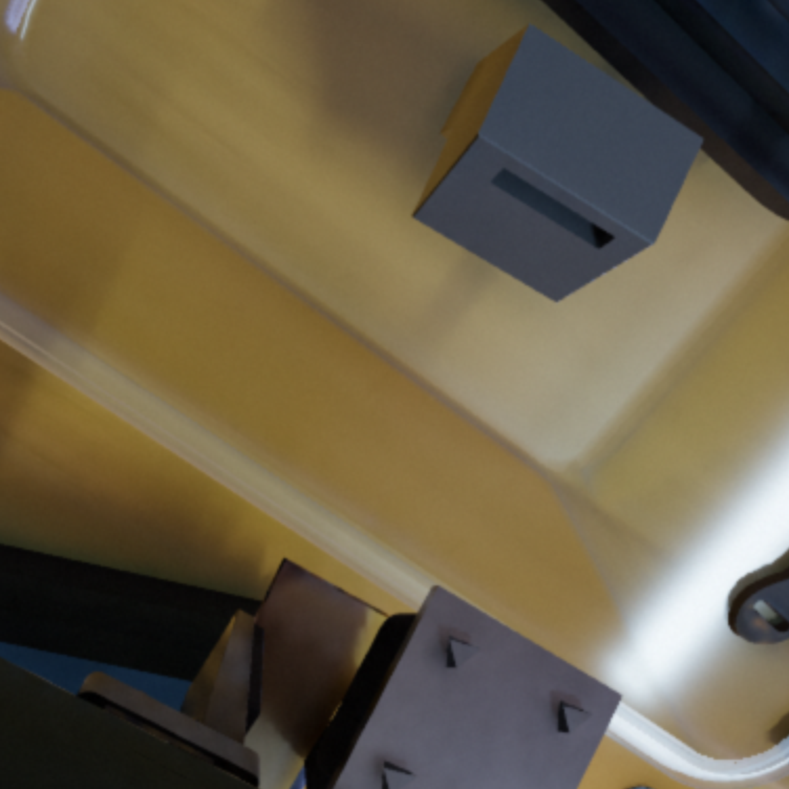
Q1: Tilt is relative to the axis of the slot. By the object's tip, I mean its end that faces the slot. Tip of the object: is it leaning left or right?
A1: Right.

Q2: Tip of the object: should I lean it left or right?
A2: Left.

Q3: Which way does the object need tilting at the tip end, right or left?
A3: Left

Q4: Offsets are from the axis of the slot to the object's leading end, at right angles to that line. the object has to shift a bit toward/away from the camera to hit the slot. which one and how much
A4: away, 17 mm

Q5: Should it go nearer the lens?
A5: No

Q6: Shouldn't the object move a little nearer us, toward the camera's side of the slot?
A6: No

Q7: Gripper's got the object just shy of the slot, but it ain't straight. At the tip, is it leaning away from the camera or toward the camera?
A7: Toward

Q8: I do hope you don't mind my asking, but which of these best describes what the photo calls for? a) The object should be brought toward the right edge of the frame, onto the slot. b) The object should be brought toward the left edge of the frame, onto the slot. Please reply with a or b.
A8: a

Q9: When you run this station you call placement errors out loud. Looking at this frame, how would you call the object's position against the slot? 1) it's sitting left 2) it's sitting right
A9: 1

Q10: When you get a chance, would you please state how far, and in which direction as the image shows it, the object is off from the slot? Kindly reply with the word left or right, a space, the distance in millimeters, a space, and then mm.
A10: left 8 mm
